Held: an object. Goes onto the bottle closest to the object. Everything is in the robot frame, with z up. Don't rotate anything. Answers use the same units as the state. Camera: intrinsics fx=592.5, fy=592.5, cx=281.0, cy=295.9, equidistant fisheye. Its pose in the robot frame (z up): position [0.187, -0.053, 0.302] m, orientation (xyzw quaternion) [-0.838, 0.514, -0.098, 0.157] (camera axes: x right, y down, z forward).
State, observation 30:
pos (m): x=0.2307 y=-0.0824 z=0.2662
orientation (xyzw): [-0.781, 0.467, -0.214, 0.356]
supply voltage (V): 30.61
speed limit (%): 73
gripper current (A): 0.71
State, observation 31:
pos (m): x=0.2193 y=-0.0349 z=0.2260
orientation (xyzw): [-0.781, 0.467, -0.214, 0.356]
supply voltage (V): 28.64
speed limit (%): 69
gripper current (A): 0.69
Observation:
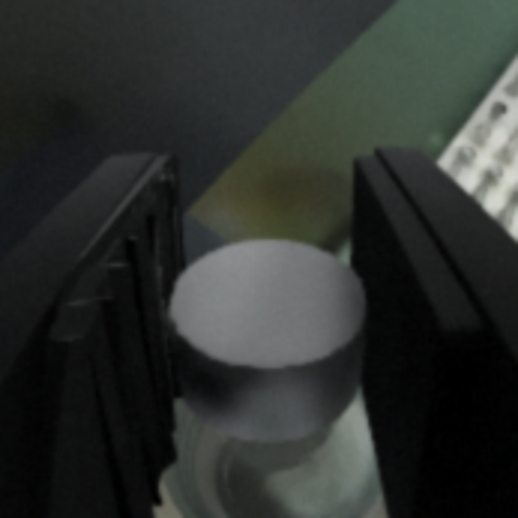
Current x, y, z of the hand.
x=0.2193 y=-0.0349 z=0.2260
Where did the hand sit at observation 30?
x=0.2307 y=-0.0824 z=0.2662
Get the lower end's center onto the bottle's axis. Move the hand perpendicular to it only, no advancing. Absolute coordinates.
x=0.2194 y=-0.0356 z=0.2260
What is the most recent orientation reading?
[-0.781, 0.467, -0.214, 0.356]
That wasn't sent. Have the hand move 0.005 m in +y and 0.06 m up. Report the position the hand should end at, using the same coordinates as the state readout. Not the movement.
x=0.2193 y=-0.0299 z=0.2860
